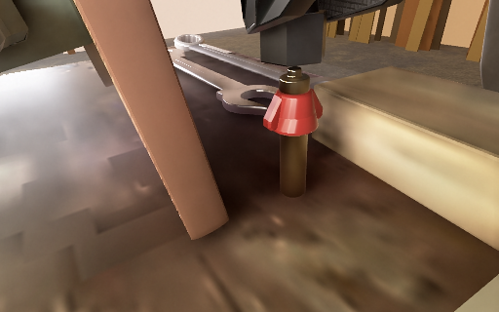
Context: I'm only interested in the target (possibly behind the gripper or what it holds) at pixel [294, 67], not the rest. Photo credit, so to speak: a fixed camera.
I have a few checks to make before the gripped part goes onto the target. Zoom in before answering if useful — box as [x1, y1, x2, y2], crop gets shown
[230, 0, 340, 110]
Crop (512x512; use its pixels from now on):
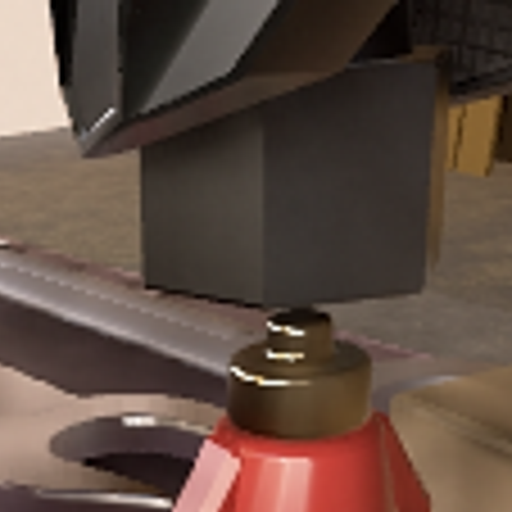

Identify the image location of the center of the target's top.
[299, 315]

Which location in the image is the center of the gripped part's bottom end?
[294, 276]

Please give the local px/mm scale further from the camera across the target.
3.6

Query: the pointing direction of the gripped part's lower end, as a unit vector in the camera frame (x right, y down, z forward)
[0.05, 0.88, 0.48]

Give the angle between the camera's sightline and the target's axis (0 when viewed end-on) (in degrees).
75

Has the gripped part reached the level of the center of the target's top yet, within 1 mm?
Yes

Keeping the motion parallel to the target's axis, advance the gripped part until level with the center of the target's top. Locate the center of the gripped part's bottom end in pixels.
[294, 283]

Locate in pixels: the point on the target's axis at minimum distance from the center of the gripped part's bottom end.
[299, 307]

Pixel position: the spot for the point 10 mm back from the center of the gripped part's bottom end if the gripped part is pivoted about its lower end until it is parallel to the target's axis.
[296, 143]

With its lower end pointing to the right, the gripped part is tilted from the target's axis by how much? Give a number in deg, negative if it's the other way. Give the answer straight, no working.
0

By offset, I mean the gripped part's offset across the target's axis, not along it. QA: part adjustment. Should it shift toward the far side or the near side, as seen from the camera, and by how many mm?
Near side, 9.5 mm

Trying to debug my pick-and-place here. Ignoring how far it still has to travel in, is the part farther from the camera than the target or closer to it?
Farther

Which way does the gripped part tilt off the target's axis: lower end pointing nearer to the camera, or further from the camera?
Nearer
